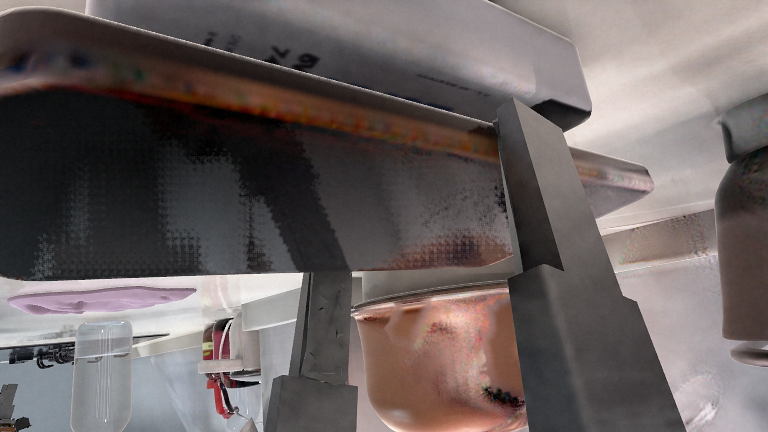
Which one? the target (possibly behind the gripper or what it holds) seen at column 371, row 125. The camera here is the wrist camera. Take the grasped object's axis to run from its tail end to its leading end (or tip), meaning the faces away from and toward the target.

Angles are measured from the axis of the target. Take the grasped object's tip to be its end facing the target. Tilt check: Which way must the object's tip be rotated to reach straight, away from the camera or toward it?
The tip must be rotated 5.6° toward the camera.
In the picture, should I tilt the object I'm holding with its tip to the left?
No
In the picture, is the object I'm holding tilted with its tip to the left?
Yes
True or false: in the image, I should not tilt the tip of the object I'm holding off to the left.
True
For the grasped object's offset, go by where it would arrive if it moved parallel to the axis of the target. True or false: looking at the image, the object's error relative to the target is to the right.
True
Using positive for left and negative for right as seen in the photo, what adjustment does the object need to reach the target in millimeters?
+1.7 mm
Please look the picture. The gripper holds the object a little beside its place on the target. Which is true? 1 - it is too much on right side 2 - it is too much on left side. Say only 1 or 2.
1
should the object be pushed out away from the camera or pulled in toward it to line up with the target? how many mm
pushed out away from the camera, 7.6 mm
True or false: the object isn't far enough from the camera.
True
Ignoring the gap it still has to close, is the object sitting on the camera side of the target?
Yes
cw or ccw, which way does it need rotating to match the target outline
ccw
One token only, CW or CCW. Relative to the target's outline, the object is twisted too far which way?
CW
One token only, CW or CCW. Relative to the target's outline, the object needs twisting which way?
CCW
